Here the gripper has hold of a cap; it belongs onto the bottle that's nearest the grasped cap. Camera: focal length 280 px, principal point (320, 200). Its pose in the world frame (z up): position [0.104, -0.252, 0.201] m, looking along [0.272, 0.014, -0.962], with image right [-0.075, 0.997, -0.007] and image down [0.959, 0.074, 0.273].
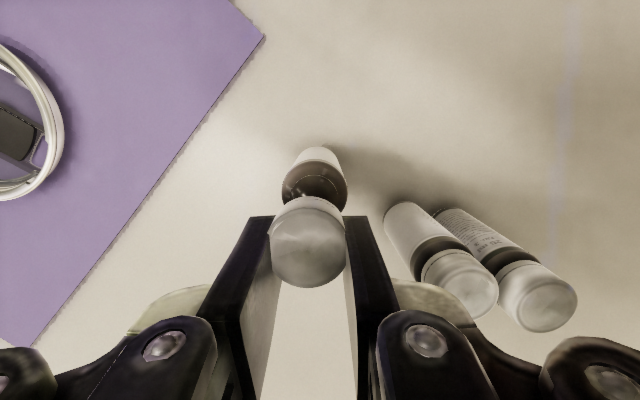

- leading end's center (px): (309, 232)
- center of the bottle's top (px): (313, 201)
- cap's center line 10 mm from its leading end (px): (307, 245)
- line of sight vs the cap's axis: 19 deg
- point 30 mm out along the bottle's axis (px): (310, 239)
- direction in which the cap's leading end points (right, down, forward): [0.01, -0.22, 0.98]
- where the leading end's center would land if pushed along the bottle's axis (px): (311, 217)
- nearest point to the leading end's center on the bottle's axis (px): (312, 213)
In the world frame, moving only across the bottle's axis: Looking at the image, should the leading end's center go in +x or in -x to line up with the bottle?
-x
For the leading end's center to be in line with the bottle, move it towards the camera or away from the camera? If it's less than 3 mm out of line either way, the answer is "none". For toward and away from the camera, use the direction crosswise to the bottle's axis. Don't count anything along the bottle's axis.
towards
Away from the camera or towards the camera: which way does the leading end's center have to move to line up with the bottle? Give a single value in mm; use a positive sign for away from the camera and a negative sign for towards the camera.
-5.7
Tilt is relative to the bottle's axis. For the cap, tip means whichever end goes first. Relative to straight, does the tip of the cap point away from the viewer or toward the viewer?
away
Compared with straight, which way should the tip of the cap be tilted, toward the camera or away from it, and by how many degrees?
Toward the camera, 3°
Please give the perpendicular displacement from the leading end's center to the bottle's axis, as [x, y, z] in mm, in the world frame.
[-5.7, 0.6, 0.0]
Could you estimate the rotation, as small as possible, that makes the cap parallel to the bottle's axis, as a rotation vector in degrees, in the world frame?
[0, 3, 0]
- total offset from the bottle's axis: 5.7 mm
